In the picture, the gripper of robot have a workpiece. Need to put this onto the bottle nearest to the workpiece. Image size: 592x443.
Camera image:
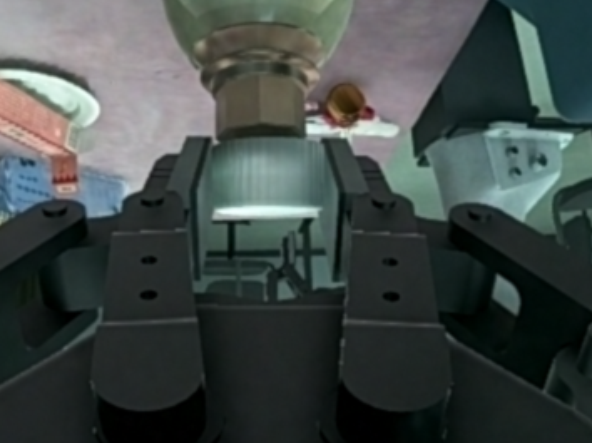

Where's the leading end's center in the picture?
[268, 147]

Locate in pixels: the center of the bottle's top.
[261, 138]

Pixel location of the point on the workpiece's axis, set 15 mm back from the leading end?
[269, 206]

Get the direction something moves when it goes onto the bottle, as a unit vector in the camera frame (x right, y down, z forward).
[-0.02, -0.92, 0.38]

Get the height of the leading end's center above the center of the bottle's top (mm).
3 mm

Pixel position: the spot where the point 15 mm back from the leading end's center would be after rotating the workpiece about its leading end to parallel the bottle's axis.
[269, 204]

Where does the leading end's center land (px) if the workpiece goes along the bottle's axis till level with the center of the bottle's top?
[267, 137]

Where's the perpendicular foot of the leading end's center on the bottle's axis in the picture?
[261, 147]

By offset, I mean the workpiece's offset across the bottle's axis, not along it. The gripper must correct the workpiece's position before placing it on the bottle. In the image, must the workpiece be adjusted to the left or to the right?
To the left

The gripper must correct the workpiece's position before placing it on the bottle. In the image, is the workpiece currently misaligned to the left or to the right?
To the right

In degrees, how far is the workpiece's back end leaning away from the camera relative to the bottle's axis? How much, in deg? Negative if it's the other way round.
9

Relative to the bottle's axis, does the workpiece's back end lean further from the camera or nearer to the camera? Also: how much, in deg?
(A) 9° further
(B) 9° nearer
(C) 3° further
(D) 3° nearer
A

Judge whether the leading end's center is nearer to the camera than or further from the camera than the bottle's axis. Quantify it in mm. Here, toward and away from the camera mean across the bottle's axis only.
0 mm
